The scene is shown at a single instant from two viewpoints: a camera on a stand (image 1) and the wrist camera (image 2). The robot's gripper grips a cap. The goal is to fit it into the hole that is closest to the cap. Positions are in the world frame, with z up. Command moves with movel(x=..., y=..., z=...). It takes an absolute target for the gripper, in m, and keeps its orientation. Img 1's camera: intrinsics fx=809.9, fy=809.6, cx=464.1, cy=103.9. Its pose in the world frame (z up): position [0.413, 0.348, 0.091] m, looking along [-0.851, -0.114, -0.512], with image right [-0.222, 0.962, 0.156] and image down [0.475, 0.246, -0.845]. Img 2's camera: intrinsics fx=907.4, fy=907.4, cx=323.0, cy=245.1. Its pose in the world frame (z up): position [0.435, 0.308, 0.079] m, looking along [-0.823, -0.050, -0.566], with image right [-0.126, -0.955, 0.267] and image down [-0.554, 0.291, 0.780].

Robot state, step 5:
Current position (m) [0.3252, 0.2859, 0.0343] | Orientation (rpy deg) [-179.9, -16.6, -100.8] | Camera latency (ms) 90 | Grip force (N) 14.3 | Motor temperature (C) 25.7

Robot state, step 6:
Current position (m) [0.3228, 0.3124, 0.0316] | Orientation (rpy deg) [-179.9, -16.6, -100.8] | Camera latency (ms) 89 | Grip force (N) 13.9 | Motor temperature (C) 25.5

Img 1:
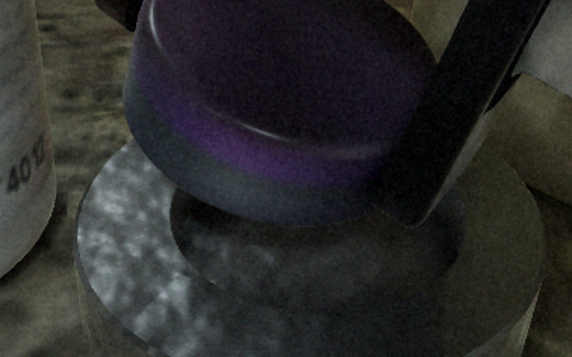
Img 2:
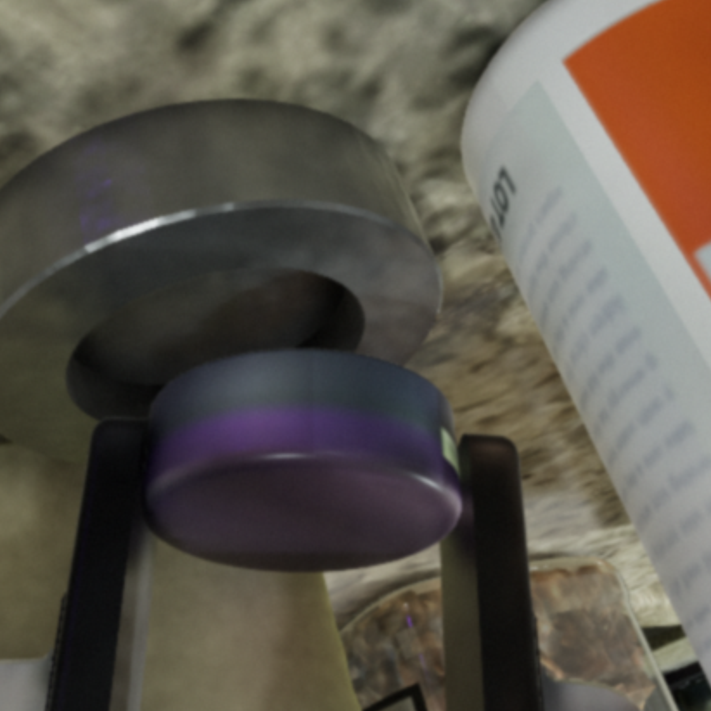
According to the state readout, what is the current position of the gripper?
[0.3228, 0.3124, 0.0316]

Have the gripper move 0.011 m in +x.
movel(x=0.3338, y=0.3124, z=0.0316)

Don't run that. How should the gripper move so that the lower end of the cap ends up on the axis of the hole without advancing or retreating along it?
movel(x=0.3241, y=0.3206, z=0.0316)

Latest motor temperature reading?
25.5 C
